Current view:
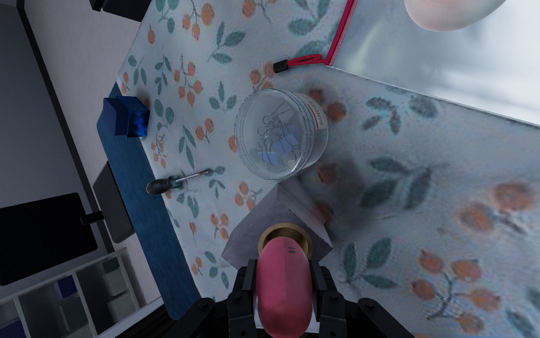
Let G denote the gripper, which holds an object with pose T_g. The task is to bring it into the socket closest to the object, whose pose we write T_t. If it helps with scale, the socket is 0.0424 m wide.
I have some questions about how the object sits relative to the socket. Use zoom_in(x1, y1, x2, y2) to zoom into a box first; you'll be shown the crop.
zoom_in(180, 168, 350, 338)
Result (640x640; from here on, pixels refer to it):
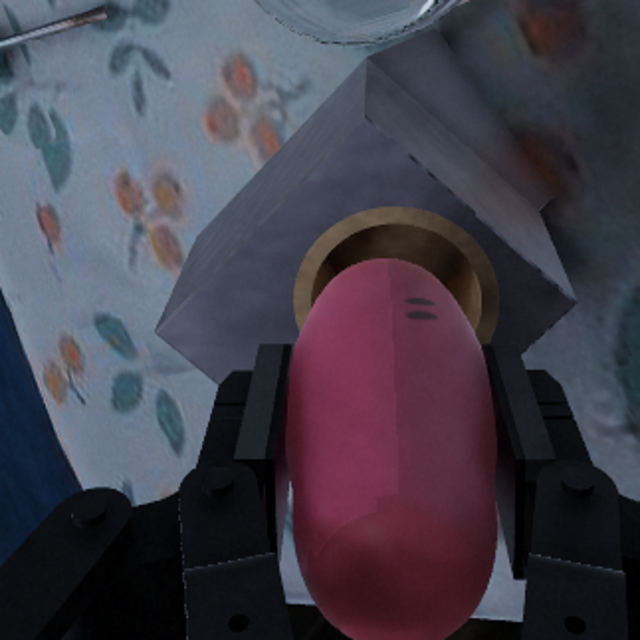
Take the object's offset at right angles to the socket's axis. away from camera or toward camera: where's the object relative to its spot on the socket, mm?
toward camera, 4.2 mm
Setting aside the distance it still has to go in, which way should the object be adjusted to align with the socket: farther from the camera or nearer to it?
Farther
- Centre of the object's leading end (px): (385, 324)
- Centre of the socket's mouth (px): (396, 302)
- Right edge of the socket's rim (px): (481, 301)
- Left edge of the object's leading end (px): (312, 325)
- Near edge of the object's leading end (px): (383, 256)
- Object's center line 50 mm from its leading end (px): (392, 486)
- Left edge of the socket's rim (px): (311, 304)
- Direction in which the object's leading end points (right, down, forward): [0.03, -0.20, 0.98]
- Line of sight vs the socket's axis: 30 degrees
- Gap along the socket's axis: 16.3 mm
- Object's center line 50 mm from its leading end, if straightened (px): (388, 484)
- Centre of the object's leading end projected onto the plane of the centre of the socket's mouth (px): (384, 287)
